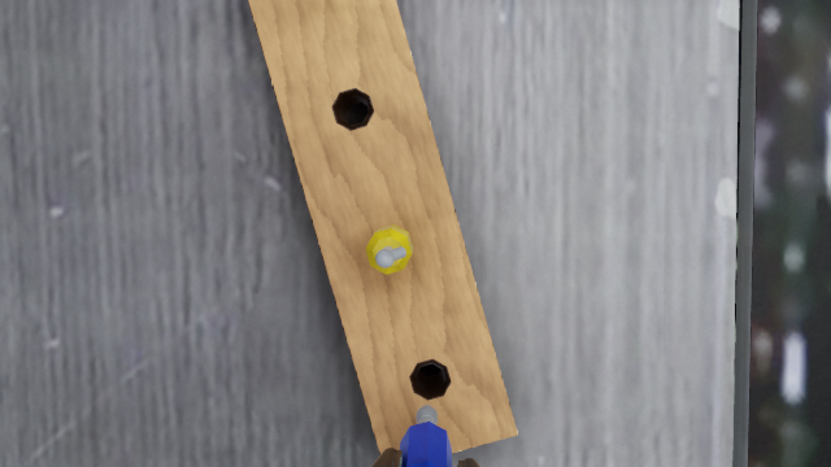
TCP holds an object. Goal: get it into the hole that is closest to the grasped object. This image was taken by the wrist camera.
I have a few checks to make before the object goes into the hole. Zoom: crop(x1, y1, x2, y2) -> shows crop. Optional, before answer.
crop(320, 277, 510, 467)
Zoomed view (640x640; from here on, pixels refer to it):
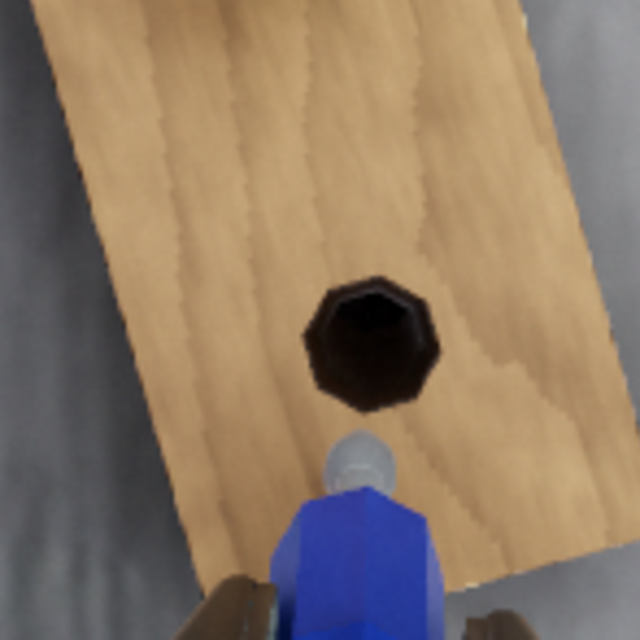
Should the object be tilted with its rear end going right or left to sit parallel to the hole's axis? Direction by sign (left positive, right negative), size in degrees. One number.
-1
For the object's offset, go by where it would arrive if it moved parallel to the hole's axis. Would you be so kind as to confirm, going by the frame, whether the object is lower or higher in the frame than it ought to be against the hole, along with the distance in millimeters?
Lower, 2 mm
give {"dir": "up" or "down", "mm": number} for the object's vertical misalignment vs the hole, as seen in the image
{"dir": "down", "mm": 2}
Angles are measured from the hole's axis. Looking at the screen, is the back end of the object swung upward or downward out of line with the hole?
downward
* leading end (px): (361, 439)
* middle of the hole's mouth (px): (371, 345)
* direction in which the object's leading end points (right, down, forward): [0.03, -0.20, 0.98]
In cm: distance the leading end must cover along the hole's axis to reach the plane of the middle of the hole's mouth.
Can't tell exactly from nearly end-on: probably 0.4 to 2.4 cm. A side view would help.
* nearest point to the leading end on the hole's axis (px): (373, 407)
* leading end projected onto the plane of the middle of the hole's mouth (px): (361, 374)
